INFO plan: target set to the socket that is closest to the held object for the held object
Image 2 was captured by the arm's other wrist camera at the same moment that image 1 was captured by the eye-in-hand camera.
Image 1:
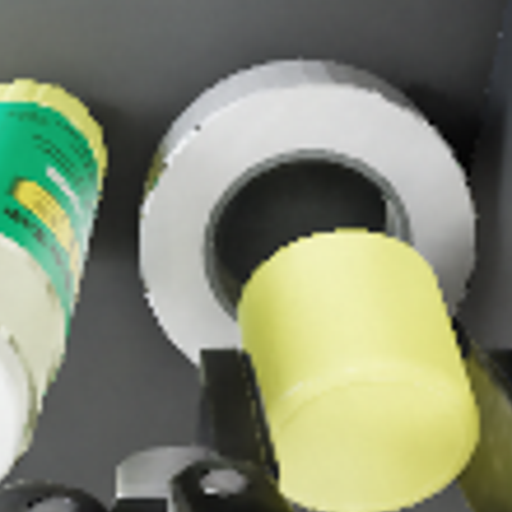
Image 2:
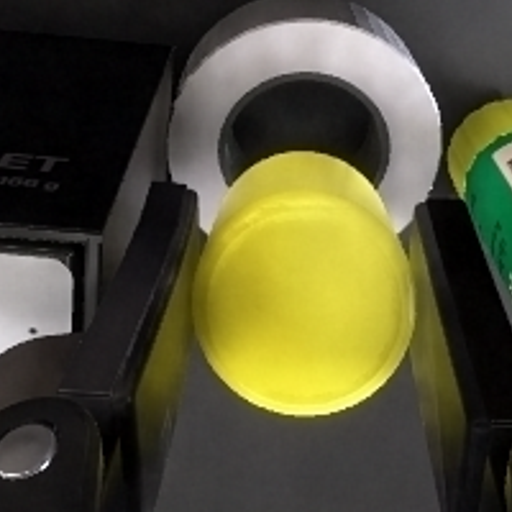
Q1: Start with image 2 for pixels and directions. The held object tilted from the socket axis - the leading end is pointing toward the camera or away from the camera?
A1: Away

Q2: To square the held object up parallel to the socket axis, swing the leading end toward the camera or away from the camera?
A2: Toward

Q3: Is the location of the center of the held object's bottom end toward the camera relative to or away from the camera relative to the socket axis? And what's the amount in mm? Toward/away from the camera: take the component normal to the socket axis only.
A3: Away, 0.6 mm
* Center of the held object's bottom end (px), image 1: (337, 310)
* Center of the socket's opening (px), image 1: (306, 250)
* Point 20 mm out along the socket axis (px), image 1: (318, 291)
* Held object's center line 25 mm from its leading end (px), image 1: (362, 425)
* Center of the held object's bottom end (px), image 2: (302, 239)
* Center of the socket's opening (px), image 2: (304, 152)
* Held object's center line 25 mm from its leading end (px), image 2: (303, 294)
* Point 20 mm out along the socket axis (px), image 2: (309, 203)
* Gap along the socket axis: 30.2 mm
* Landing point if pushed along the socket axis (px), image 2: (295, 155)
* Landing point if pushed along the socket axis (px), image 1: (317, 246)

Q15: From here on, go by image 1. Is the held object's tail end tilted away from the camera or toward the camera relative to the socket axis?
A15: Away

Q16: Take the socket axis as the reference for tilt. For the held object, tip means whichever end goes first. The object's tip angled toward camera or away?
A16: toward
